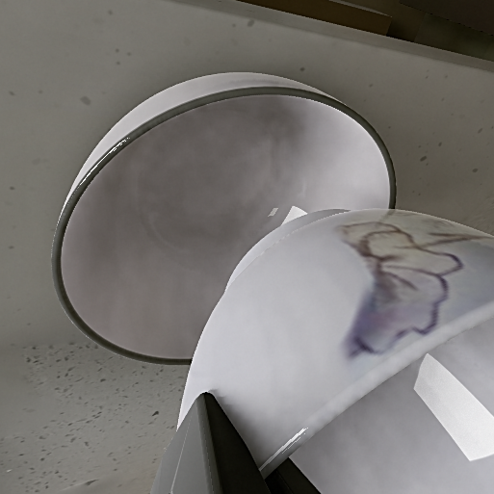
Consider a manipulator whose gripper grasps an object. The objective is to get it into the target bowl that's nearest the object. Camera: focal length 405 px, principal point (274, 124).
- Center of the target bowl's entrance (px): (247, 249)
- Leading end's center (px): (306, 279)
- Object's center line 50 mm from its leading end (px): (404, 443)
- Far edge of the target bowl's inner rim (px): (290, 334)
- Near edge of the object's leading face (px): (283, 222)
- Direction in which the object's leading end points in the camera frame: [-0.38, -0.43, 0.82]
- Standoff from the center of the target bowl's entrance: 8.0 mm
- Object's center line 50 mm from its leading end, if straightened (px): (394, 449)
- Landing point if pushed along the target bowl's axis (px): (297, 261)
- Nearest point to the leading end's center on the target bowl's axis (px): (254, 267)

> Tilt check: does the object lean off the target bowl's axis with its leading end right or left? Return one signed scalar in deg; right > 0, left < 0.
-3

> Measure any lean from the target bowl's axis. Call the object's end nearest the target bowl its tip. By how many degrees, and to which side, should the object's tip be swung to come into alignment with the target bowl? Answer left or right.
3 degrees, right

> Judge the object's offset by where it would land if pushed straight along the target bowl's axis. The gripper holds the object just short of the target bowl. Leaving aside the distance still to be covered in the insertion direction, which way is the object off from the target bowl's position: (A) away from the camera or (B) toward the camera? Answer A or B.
A
